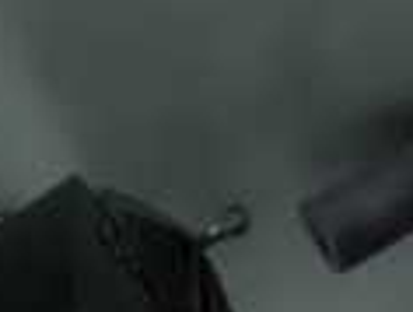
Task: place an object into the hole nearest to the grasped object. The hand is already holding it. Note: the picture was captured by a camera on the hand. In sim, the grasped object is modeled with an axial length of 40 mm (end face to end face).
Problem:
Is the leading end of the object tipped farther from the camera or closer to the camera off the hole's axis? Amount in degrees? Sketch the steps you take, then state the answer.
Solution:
If it were straight, the object would be seen about 81° from end-on
It's seen about 82° from end-on
Its rear end leans 82 - 81 = 1° farther from the camera, so its leading end points closer to the camera
So: Closer, 1°

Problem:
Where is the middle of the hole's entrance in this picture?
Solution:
[319, 239]

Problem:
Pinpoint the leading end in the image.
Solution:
[249, 209]

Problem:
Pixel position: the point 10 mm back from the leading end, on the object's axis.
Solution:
[204, 240]

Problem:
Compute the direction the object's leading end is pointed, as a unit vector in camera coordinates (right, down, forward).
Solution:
[0.82, -0.57, 0.04]

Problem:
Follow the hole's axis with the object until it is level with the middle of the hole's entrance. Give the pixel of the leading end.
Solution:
[289, 186]
